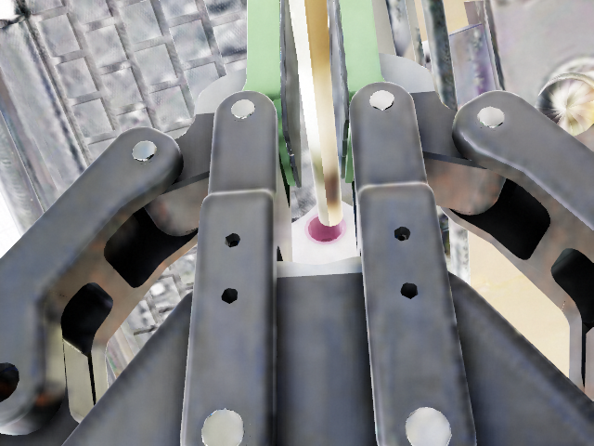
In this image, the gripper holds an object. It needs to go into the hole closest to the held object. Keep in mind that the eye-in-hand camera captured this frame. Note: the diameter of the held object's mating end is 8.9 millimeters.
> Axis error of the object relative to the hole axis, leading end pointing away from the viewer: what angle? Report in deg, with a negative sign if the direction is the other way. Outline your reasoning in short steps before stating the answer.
If it were straight, the object would be seen about 40° from end-on
It's seen about 37° from end-on
Its tail end leans 40 - 37 = 3° toward the viewer, so its leading end points away from the viewer
Final answer: 3

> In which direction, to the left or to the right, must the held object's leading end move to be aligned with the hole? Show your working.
Leading end at (330, 216), hole at (325, 228)
Gap along the axis ≈ 6.2 mm
Pushed straight in, it lands at (331, 227)
Its miss has a component of 6.6 px to the right
Scale that way ≈ 2.65 px/mm
Offset = 6.6 / 2.65 = 2.5 mm
Final answer: left
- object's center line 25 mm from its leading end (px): (326, 171)
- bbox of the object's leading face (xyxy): [318, 206, 343, 226]
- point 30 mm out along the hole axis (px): (318, 172)
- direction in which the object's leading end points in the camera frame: [0.11, 0.58, 0.80]
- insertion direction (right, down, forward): [0.12, 0.63, 0.77]
